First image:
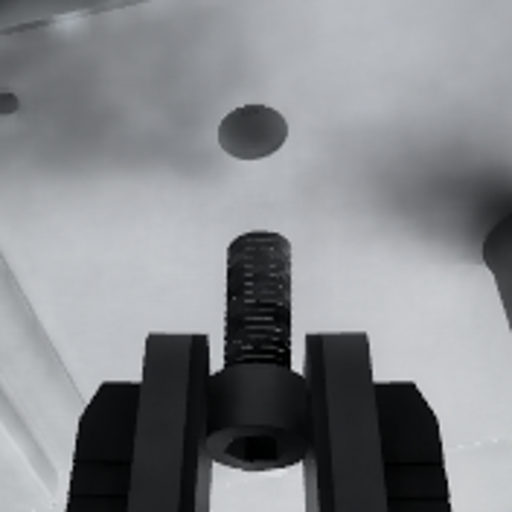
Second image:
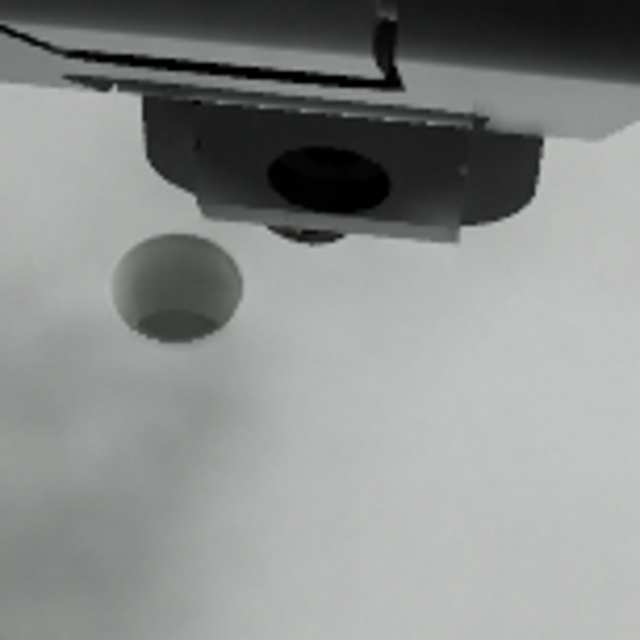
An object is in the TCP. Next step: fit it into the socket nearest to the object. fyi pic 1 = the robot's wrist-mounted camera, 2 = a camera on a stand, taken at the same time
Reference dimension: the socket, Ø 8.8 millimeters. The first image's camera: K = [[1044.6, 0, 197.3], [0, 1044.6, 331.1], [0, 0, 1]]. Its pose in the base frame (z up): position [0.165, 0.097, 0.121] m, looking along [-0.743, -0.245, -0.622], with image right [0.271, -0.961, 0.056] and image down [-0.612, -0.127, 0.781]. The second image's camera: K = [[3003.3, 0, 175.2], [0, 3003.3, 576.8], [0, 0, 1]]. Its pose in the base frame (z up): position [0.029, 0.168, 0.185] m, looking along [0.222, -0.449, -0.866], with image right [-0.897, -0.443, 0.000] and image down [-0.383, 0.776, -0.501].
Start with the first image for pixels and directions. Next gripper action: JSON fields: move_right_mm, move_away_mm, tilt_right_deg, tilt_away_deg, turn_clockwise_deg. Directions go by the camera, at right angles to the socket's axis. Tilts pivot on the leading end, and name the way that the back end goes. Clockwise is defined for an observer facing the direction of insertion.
{"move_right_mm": 1.0, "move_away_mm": -8.7, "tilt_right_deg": 7, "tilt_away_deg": -7, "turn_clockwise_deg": 0}
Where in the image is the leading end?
(259, 248)
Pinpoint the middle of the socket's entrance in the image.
(252, 133)
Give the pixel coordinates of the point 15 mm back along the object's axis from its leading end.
(257, 349)
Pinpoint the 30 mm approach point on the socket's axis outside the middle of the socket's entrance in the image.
(276, 311)
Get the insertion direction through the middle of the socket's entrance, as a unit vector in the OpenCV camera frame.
[-0.06, -0.78, 0.62]
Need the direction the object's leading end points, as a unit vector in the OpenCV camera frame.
[0.04, -0.85, 0.52]
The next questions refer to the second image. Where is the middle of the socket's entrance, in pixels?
(176, 286)
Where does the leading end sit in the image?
(309, 193)
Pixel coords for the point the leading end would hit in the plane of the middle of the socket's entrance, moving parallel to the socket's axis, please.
(302, 303)
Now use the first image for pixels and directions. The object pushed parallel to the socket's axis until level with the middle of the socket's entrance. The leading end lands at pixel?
(251, 183)
